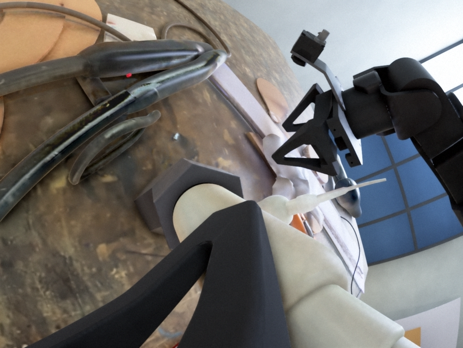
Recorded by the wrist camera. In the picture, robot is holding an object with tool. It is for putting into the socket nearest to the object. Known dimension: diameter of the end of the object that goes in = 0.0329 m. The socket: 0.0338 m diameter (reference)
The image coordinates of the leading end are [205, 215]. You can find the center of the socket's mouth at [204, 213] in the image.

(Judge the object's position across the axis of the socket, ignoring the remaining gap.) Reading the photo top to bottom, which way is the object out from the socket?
Toward the top

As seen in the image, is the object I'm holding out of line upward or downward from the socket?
upward

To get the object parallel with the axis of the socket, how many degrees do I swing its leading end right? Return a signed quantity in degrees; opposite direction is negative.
1

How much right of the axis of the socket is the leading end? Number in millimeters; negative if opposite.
-1.4

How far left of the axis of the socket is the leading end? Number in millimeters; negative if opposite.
1.4

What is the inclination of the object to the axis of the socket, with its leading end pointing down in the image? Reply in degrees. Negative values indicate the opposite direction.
1
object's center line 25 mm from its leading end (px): [222, 235]
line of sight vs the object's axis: 25°
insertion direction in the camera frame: [-0.37, -0.16, 0.92]
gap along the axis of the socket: 7.2 mm
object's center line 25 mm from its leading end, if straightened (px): [222, 236]
